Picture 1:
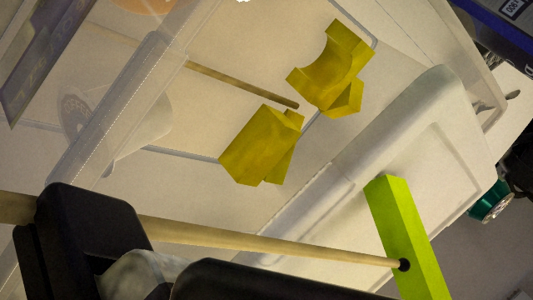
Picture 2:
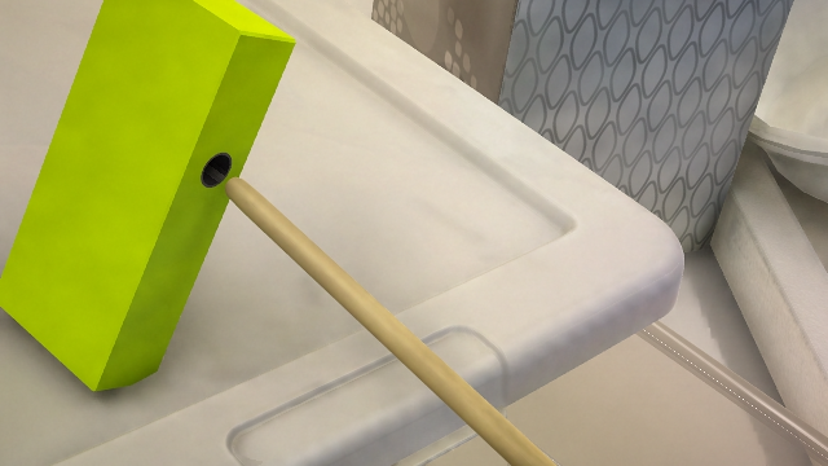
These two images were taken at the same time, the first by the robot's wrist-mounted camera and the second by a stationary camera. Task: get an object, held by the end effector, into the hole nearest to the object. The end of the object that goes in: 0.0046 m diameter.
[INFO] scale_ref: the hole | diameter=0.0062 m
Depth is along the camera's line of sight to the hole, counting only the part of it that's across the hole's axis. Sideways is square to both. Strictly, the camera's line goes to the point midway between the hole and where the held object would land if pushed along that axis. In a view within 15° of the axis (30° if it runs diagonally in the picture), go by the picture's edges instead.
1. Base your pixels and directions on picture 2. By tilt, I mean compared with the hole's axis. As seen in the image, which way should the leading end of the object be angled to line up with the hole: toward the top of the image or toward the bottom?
bottom
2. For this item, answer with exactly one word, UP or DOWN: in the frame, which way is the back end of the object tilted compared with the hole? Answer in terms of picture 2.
DOWN
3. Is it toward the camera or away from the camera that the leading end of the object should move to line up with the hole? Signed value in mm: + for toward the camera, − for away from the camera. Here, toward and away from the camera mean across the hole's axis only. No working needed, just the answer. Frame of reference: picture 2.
2
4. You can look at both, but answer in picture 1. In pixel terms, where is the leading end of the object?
[397, 263]
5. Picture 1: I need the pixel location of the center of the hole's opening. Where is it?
[403, 264]
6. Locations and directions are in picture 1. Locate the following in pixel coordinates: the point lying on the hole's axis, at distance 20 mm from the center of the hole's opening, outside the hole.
[389, 266]
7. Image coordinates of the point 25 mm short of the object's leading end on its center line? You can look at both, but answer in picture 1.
[378, 260]
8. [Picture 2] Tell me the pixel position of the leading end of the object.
[231, 184]
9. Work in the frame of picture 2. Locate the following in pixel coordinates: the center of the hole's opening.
[216, 170]
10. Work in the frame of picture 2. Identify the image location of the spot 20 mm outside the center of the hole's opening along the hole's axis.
[293, 226]
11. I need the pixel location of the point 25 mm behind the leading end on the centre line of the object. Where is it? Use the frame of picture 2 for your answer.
[321, 268]
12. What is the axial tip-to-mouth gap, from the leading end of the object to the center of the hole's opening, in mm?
3 mm
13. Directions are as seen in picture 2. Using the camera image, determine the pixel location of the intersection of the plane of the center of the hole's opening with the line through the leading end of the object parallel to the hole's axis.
[221, 176]
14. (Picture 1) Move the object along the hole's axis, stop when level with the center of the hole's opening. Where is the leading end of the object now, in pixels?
[398, 263]
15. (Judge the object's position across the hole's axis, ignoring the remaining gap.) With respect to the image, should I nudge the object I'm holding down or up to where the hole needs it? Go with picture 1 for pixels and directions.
down
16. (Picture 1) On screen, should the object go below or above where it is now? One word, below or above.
below
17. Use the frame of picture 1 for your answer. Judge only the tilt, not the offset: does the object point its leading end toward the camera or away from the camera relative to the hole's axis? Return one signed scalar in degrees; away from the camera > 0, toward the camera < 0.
-0.4
